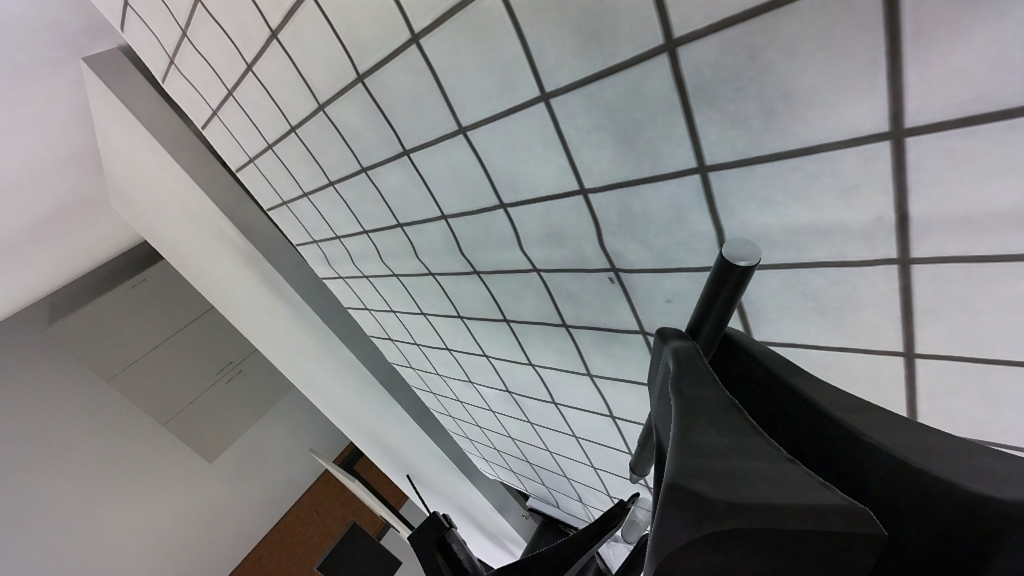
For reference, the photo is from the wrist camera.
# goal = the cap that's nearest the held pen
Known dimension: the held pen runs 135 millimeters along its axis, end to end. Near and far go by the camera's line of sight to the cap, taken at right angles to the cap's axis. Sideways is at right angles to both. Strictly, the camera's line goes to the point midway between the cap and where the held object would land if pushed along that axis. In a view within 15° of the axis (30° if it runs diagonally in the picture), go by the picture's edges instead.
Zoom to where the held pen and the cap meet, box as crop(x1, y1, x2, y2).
crop(570, 420, 700, 550)
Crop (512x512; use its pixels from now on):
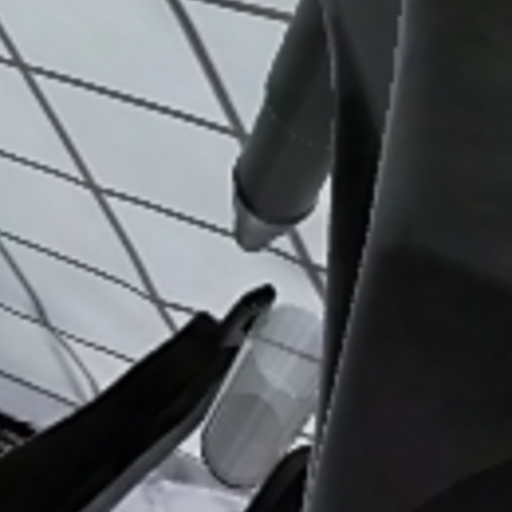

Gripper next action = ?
Shift the held pen 9 mm right and 5 mm towards the camera. Then guide it straight in.

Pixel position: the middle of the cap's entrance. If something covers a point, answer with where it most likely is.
[295, 351]

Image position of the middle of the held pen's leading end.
[249, 237]

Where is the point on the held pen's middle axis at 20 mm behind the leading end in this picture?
[282, 167]

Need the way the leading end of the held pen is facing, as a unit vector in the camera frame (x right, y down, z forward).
[0.04, 0.68, 0.73]

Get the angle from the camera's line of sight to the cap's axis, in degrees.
20

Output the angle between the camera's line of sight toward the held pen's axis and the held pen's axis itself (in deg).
22

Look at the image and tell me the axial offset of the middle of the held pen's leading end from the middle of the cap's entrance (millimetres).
7

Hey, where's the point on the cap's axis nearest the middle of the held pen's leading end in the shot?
[306, 332]

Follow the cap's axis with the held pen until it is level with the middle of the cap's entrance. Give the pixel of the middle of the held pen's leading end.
[240, 258]

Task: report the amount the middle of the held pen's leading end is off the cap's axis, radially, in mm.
11
